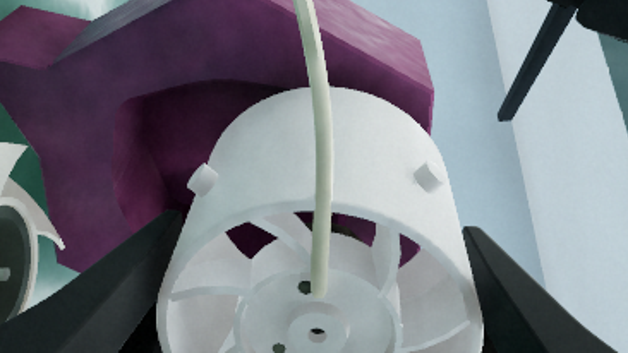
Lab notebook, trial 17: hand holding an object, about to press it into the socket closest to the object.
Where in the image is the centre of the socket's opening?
(231, 185)
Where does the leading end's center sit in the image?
(325, 195)
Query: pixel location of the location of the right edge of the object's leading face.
(446, 214)
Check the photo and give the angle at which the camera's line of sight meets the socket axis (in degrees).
40.0°
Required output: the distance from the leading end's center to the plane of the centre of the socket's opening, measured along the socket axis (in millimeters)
5.4 mm
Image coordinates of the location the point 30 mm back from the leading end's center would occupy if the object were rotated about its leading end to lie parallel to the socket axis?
(321, 323)
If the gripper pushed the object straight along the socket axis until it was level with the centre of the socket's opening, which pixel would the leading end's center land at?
(326, 178)
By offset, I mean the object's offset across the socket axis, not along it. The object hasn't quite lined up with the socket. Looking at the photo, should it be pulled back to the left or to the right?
It should be pulled back to the left.
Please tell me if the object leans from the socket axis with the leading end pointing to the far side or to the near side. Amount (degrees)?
far side, 1.9°
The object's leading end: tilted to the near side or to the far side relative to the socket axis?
far side
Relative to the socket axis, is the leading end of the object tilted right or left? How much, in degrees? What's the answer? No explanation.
right, 1.2°
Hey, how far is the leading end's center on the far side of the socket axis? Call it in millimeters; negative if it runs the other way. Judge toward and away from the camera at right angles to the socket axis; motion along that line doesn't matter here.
-5.4
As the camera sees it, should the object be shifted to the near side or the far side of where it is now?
the far side
